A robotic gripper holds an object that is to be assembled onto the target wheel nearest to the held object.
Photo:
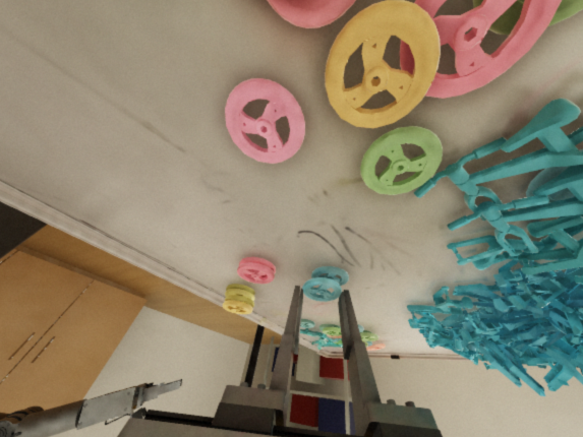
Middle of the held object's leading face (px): [321, 287]
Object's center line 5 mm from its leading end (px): [321, 293]
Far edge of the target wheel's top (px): [329, 287]
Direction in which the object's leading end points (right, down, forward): [0.09, -0.63, 0.77]
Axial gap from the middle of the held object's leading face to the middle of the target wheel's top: 6 mm
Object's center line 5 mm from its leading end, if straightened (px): [321, 293]
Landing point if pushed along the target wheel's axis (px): [322, 279]
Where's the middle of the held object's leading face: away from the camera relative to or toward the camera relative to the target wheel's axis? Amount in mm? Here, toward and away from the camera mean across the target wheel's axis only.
0 mm
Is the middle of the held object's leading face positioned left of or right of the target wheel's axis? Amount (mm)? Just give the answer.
6 mm left
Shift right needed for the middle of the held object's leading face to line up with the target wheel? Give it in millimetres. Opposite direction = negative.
6
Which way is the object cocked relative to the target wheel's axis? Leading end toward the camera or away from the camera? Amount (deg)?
7° away
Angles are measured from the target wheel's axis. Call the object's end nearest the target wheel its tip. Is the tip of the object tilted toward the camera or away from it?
away
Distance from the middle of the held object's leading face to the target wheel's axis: 6 mm
